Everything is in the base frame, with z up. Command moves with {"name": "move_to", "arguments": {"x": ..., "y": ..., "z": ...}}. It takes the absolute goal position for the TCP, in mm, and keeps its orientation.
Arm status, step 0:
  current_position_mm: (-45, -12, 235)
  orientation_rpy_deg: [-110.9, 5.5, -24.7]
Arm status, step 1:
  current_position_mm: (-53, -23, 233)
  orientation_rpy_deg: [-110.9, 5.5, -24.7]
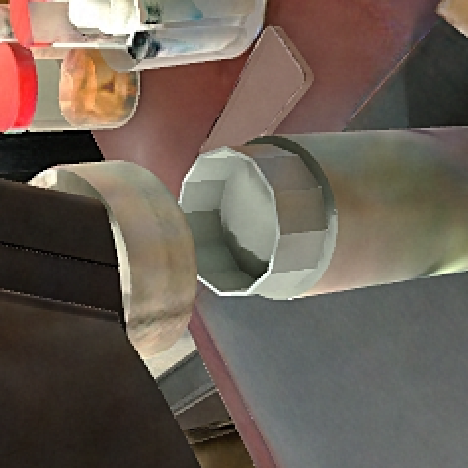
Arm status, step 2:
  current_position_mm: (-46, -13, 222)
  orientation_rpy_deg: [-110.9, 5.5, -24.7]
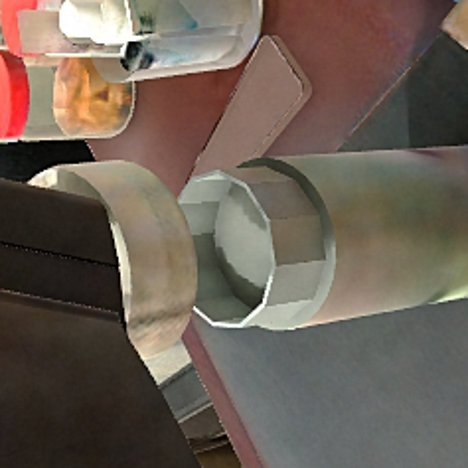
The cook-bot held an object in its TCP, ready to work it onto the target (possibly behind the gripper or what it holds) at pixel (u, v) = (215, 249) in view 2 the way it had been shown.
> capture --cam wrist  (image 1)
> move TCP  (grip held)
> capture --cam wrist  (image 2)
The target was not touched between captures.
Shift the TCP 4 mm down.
{"name": "move_to", "arguments": {"x": -46, "y": -13, "z": 218}}
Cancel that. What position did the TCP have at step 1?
(-53, -23, 233)
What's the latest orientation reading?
[-110.9, 5.5, -24.7]
